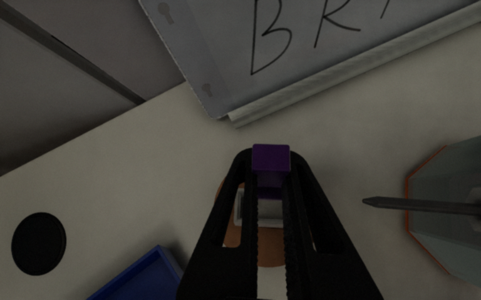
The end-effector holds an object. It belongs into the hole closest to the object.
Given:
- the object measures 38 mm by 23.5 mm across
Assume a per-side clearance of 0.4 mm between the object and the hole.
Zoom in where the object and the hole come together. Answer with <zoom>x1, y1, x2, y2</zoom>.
<zoom>170, 100, 370, 300</zoom>
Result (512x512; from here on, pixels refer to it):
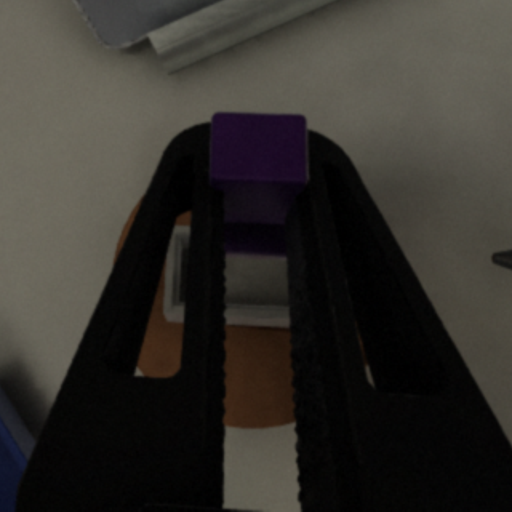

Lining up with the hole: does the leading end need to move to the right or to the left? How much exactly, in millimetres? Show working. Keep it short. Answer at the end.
Leading end at (237, 282), hole at (246, 283)
Gap along the axis ≈ 7.2 mm
Pushed straight in, it lands at (239, 281)
Its miss has a component of 6.7 px to the left
Scale that way ≈ 3.49 px/mm
Offset = 6.7 / 3.49 = 1.9 mm
=> right, 1.9 mm

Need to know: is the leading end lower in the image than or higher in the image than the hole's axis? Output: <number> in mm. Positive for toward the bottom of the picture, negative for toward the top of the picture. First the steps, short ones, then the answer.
Leading end at (237, 282), hole at (246, 283)
Gap along the axis ≈ 7.2 mm
Pushed straight in, it lands at (239, 281)
Its miss has a component of 2.2 px toward the top of the picture
Scale that way ≈ 3.56 px/mm
Offset = 2.2 / 3.56 = 0.6 mm
=> -0.6

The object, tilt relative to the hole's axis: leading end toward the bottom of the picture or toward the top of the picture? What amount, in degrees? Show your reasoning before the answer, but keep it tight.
Leading end at (237, 282)
50 mm back along its center line: (244, 239)
If it were straight, that would be at (220, 294)
The difference has a component of 55.1 px toward the top of the picture
At about 4.8 px/mm, that's 55.1 / 4.8 = 11.5 mm
Its tail end leans asin(11.5 / 50) = 13° that way, so its leading end points toward the bottom of the picture
=> down, 13°

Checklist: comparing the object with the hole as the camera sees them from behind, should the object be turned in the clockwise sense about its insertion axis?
Yes

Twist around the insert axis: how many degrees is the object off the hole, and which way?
4°, counterclockwise

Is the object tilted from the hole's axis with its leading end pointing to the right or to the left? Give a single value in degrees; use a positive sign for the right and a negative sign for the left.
-6

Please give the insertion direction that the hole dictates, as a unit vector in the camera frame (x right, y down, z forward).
[0.15, 0.16, 0.98]

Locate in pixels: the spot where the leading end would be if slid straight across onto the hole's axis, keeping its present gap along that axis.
(244, 284)
